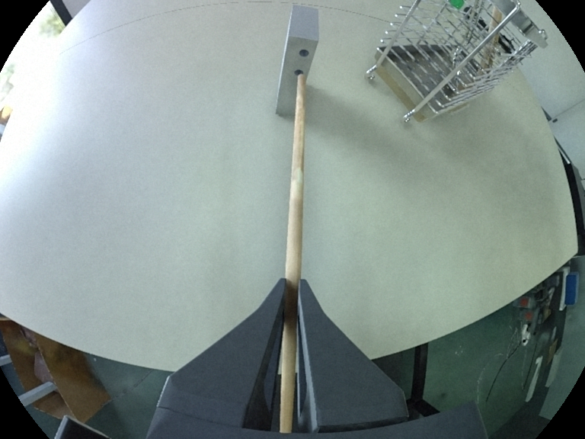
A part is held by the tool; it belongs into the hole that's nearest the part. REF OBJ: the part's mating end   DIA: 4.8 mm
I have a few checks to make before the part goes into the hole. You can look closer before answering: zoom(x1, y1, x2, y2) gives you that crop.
zoom(250, 40, 350, 140)
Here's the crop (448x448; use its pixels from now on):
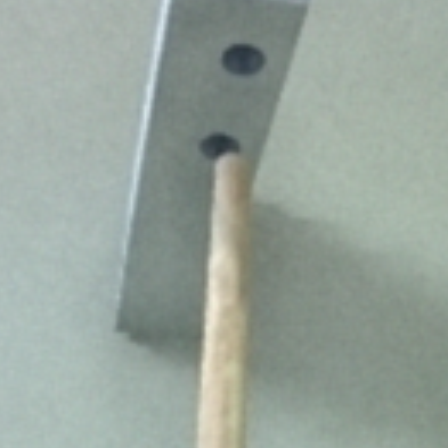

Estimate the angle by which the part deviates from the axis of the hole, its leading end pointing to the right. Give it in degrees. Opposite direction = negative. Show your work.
Leading end at (233, 162)
30 mm back along its center line: (226, 349)
If it were straight, that would be at (222, 332)
The difference has a component of 4.5 px to the right
At about 8.48 px/mm, that's 4.5 / 8.48 = 0.5 mm
Its tail end leans asin(0.5 / 30) = 1° that way, so its leading end points to the left
So: -1

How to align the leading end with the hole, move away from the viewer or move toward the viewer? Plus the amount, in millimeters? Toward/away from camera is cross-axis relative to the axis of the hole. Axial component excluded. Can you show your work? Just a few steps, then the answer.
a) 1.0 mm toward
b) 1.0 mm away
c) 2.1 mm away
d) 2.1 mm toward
Leading end at (233, 162), hole at (220, 147)
Gap along the axis ≈ 5.3 mm
Pushed straight in, it lands at (234, 137)
Its miss has a component of 10.7 px toward the viewer
Scale that way ≈ 5.09 px/mm
Offset = 10.7 / 5.09 = 2.1 mm
So: c

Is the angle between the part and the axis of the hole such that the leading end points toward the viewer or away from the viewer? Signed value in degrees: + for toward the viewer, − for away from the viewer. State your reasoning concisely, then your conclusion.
Leading end at (233, 162)
30 mm back along its center line: (226, 349)
If it were straight, that would be at (222, 332)
The difference has a component of 19.0 px away from the viewer
At about 4.86 px/mm, that's 19.0 / 4.86 = 3.9 mm
Its tail end leans asin(3.9 / 30) = 7° that way, so its leading end points toward the viewer
So: 7

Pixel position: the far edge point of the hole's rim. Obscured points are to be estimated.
(219, 161)

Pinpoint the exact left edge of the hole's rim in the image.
(199, 146)

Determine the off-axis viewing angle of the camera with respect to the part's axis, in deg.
51

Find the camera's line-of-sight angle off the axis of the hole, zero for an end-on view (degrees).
42

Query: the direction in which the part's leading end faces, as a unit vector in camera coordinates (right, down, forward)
[0.04, -1.00, 0.05]

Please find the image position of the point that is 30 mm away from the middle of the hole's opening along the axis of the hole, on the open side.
(208, 308)
